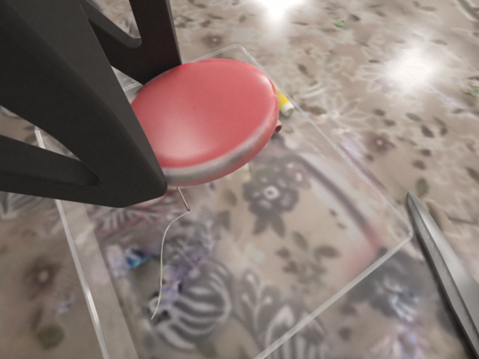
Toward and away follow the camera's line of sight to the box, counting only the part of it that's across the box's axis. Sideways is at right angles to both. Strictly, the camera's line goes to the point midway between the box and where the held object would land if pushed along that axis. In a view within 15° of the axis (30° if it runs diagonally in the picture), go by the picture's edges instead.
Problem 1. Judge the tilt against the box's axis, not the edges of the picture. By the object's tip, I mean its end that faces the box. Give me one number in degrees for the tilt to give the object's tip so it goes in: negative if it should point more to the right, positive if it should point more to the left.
+7°
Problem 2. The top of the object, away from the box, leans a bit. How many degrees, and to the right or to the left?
7° to the left
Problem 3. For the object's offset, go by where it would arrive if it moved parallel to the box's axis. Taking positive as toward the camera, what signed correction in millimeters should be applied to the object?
+9.0 mm
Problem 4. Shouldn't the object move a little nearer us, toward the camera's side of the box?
Yes
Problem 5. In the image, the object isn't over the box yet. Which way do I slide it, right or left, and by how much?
Left, 3.0 mm
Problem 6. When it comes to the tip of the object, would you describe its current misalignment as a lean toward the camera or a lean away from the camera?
Toward
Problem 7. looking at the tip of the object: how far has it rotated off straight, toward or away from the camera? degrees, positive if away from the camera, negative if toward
-8°
